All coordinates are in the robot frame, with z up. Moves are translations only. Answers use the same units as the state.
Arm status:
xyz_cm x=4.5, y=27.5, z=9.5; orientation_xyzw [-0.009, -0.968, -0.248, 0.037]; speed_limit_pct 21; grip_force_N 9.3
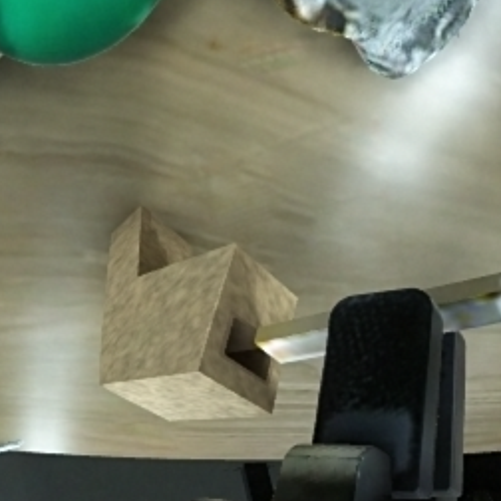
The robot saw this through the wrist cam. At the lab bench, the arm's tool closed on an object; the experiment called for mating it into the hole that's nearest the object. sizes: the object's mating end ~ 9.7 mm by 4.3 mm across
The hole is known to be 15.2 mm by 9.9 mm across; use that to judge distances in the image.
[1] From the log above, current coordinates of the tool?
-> x=4.5, y=27.5, z=9.5
